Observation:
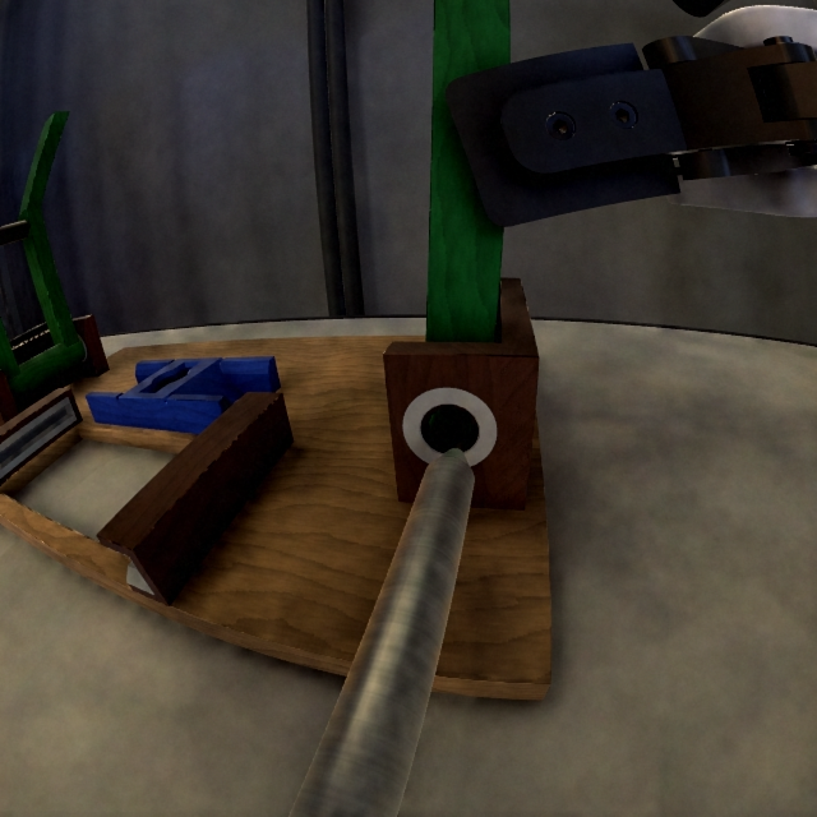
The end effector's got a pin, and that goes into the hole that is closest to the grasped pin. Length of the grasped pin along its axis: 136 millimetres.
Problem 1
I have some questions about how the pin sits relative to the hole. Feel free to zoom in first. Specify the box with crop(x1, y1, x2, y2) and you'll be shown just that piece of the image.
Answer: crop(300, 330, 550, 580)
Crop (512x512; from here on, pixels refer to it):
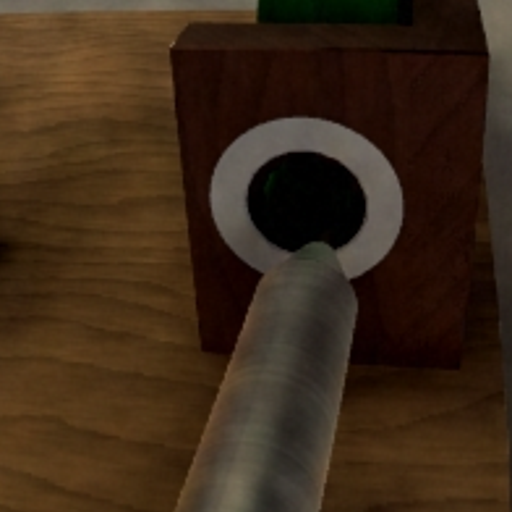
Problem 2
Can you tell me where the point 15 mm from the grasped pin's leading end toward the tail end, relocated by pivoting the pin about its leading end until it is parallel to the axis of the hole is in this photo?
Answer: [297, 363]
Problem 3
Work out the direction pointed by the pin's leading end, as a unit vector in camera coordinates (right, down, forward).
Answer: [0.23, -0.42, 0.88]
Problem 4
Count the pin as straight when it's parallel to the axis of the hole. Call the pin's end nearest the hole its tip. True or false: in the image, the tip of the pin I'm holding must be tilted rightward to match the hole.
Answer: False
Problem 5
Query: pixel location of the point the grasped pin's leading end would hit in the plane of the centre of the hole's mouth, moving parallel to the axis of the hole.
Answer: [329, 194]
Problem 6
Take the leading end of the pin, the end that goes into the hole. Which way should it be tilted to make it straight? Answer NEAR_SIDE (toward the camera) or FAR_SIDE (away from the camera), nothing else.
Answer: NEAR_SIDE
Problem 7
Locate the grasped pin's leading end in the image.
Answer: [318, 257]
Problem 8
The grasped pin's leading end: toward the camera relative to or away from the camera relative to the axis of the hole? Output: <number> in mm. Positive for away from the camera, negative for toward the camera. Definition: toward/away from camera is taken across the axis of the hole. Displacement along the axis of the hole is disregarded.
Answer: -1.9
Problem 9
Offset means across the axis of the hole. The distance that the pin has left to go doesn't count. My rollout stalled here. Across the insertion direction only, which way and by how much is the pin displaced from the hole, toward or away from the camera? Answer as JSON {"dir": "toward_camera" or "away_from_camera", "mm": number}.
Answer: {"dir": "toward_camera", "mm": 1.9}
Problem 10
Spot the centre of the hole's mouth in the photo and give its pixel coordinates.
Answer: [305, 205]
